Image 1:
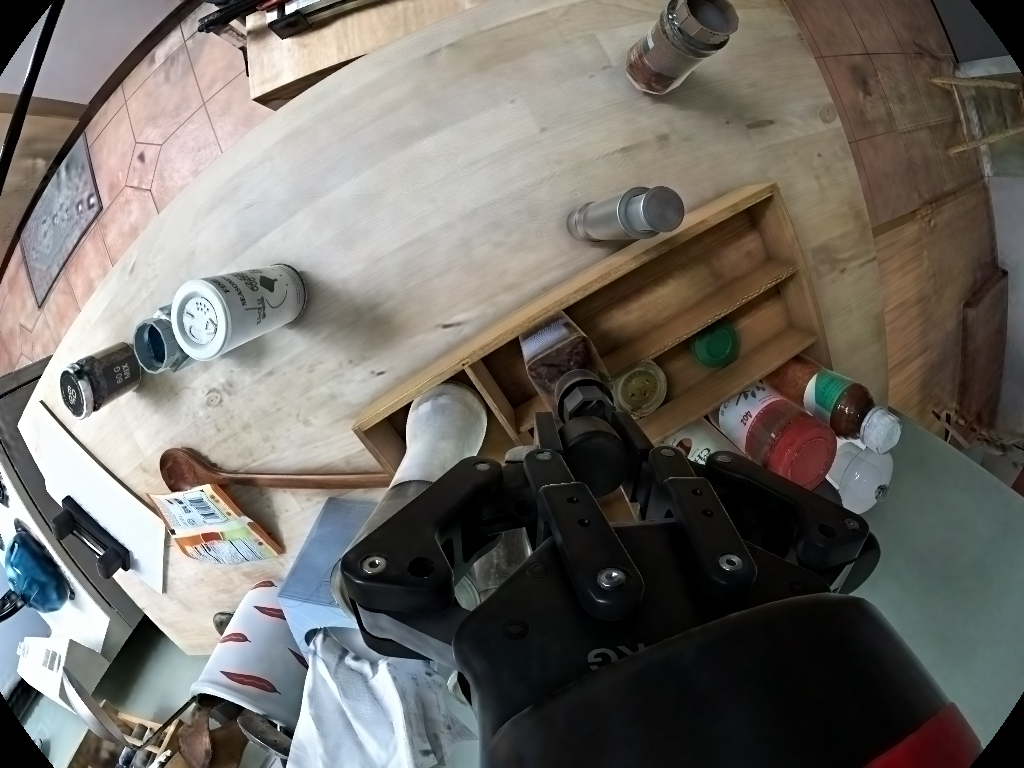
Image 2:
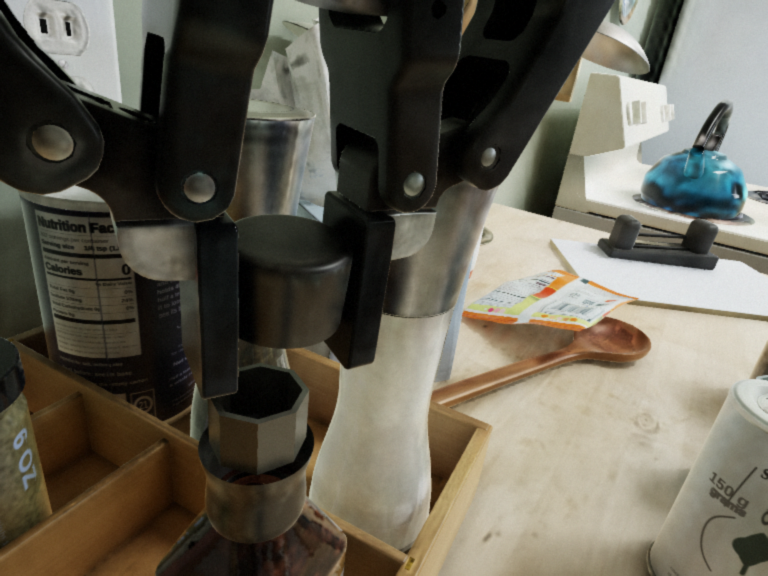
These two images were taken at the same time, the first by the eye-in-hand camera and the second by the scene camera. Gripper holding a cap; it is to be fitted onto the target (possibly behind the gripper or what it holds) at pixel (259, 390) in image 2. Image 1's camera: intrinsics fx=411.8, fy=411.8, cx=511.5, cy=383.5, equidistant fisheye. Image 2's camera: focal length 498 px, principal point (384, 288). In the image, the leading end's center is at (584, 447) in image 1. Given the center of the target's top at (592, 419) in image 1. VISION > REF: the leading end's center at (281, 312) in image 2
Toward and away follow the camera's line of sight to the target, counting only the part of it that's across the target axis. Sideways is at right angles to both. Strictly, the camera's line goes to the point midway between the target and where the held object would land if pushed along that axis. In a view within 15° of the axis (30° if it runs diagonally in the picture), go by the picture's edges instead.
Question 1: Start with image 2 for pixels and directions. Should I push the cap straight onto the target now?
No. Swing the cap's back end 2° left and 5° to the far side, pivoting on its leading end. Shift the cap 4.4 mm left and 6.4 mm to the near side. Then slide it straight on.
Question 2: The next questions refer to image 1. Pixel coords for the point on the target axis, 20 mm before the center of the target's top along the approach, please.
(603, 441)
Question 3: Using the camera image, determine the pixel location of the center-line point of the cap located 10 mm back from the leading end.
(589, 458)
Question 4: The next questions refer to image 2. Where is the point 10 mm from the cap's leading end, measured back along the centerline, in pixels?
(285, 273)
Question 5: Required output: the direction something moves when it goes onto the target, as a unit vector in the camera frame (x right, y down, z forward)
[-0.12, 0.90, 0.42]
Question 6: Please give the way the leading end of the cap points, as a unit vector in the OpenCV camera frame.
[-0.17, 0.86, 0.48]
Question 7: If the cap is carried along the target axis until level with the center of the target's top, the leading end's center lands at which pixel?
(279, 373)
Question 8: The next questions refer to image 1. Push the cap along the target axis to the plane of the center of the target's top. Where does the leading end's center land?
(577, 429)
